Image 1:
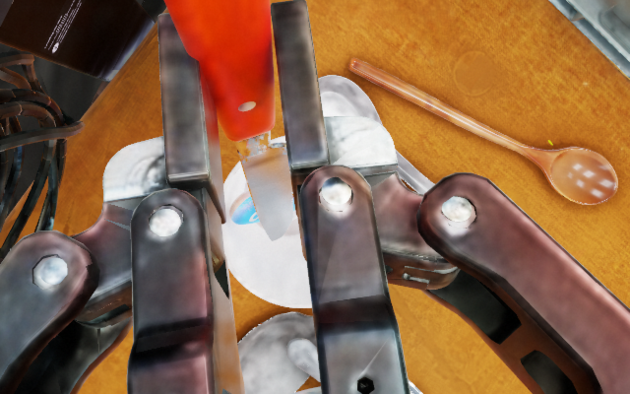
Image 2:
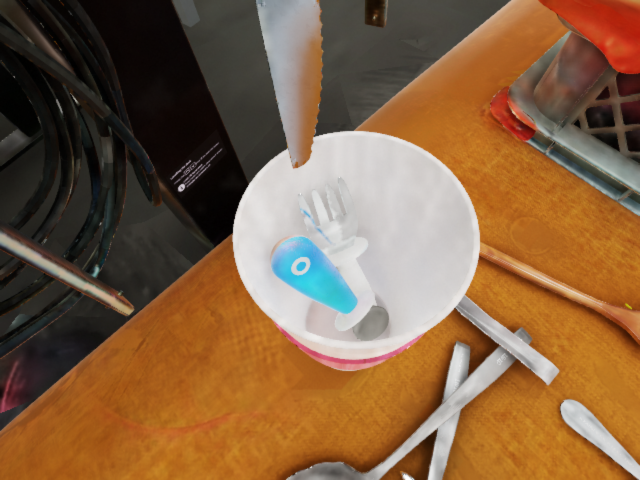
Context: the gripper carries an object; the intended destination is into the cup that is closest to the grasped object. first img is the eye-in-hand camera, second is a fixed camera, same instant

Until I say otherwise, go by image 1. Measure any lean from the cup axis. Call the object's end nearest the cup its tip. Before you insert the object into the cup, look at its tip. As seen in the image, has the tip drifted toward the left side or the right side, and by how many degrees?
The right side, 4 degrees
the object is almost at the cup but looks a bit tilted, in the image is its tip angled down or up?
its tip is angled down.
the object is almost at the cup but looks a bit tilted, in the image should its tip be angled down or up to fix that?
its tip should be angled up.
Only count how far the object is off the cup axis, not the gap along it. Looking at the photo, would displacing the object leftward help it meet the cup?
No
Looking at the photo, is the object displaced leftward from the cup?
Yes
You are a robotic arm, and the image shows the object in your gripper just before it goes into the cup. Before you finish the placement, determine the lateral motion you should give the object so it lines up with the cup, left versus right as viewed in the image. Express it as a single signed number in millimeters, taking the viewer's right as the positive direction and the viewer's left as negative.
+15.1 mm
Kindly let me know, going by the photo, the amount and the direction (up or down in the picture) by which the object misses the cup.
Down, 2.6 mm
